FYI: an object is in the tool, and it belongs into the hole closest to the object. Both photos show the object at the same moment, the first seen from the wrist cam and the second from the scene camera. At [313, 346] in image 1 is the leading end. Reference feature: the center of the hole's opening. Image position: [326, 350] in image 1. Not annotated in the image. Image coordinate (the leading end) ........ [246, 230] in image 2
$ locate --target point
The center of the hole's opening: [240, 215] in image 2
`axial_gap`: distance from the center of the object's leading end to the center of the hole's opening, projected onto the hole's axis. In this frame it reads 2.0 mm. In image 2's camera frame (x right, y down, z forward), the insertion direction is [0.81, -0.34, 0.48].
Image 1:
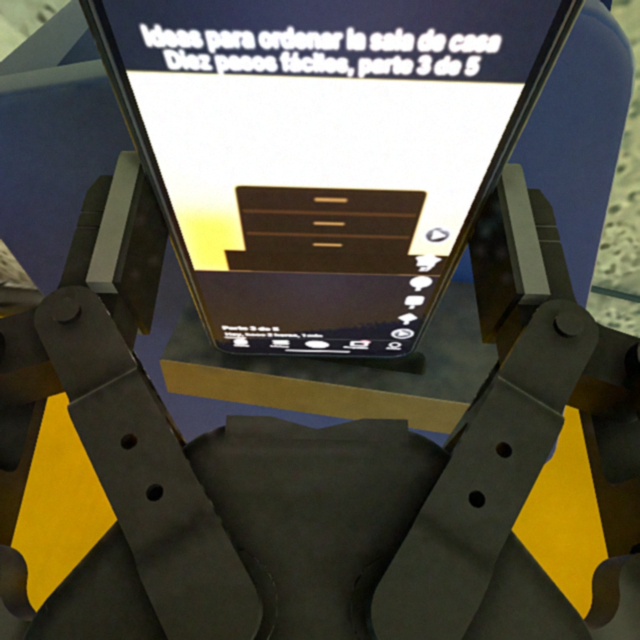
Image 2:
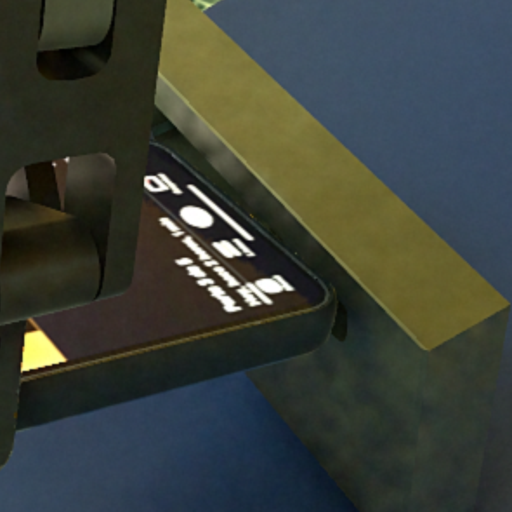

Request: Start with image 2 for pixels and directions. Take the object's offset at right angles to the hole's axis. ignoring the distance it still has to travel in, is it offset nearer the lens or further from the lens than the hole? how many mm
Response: nearer the lens, 4 mm

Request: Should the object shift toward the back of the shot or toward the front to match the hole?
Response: Toward the back

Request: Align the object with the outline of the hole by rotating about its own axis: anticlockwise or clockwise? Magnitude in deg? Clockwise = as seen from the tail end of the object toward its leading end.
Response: Clockwise, 8 degrees

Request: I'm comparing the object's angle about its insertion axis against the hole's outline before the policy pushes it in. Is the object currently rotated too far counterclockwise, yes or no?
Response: Yes.

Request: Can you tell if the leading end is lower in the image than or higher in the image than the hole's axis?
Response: Lower

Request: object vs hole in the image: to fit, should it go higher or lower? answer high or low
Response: high

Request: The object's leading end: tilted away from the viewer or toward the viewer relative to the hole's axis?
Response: Away

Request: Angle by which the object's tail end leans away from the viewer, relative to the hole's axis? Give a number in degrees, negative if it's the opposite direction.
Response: -12

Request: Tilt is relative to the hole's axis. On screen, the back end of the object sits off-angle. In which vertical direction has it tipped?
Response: Up

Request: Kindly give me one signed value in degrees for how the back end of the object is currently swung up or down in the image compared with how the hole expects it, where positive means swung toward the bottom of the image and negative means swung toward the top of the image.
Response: -12°
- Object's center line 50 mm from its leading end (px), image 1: [316, 278]
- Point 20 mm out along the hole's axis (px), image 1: [329, 314]
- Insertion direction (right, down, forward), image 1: [-0.05, 0.70, 0.72]
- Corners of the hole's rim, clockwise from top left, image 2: [148, 97], [348, 310], [345, 349], [150, 135]
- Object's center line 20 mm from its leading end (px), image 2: [165, 245]
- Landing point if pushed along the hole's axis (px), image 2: [253, 226]
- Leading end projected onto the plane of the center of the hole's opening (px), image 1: [313, 349]
